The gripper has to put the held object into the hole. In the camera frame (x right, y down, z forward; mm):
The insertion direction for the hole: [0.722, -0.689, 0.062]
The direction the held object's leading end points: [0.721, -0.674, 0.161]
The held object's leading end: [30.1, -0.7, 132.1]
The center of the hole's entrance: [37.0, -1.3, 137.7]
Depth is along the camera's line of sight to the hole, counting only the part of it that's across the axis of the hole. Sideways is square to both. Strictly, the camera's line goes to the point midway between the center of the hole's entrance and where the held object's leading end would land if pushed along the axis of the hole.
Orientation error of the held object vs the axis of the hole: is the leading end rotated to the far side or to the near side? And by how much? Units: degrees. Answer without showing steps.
far side, 6°

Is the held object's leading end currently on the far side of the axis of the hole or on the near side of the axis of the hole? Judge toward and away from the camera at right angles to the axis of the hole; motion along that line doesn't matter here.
near side

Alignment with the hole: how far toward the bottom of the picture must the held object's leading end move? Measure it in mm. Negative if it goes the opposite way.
+3.4
